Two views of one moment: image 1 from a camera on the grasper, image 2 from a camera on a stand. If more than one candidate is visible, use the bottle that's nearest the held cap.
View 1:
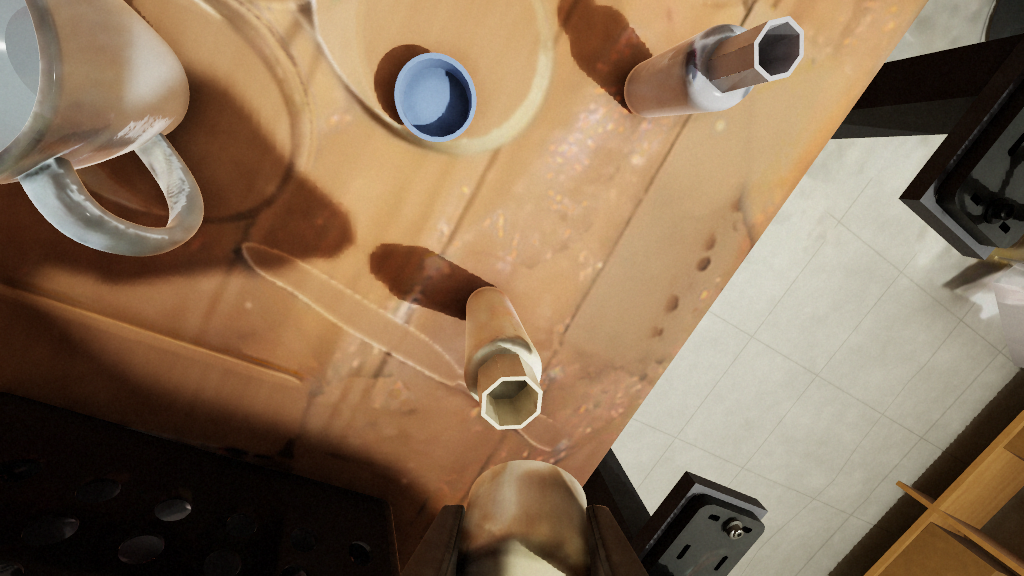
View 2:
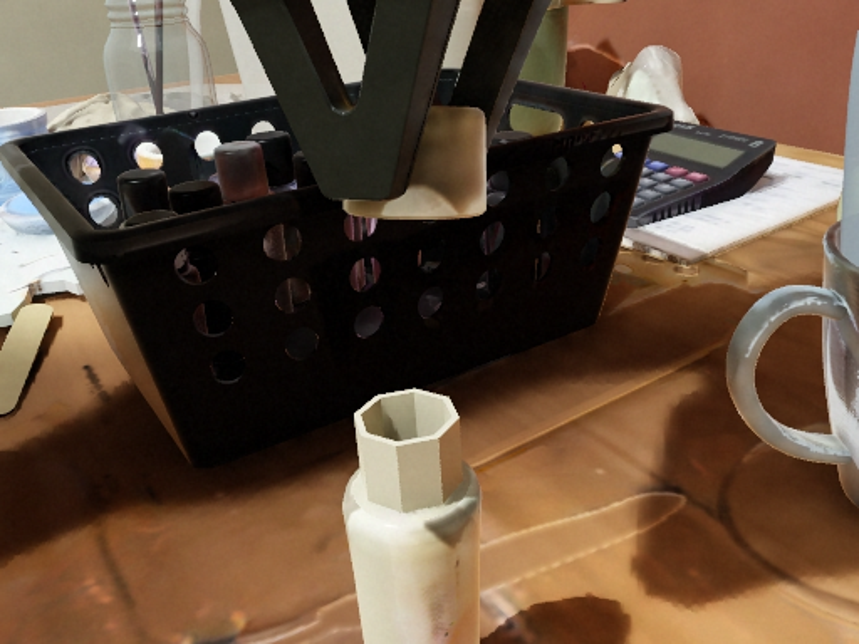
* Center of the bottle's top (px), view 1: (511, 403)
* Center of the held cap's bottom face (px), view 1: (527, 500)
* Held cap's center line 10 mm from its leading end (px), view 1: (525, 541)
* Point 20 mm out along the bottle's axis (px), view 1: (523, 442)
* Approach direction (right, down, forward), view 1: [-0.17, -0.32, 0.93]
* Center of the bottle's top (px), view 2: (406, 415)
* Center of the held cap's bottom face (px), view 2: (415, 214)
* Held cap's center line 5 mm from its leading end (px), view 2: (415, 188)
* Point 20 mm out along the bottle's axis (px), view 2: (399, 330)
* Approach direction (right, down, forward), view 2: [0.06, 0.90, 0.43]
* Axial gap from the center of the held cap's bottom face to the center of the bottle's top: 43.5 mm
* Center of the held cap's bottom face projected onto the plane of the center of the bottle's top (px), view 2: (429, 410)
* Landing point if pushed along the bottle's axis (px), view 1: (501, 395)
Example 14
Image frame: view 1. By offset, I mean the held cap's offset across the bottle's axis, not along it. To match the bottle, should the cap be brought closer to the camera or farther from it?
Farther
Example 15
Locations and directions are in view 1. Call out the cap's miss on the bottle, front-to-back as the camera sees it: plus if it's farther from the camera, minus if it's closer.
-4.2 mm
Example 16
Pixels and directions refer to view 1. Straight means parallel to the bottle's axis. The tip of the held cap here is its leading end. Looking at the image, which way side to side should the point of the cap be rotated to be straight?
Left
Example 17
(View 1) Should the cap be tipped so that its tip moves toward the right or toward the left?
Its tip should move toward the left.
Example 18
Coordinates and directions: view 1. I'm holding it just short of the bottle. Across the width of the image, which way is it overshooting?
To the left.
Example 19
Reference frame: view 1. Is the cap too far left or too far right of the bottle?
left
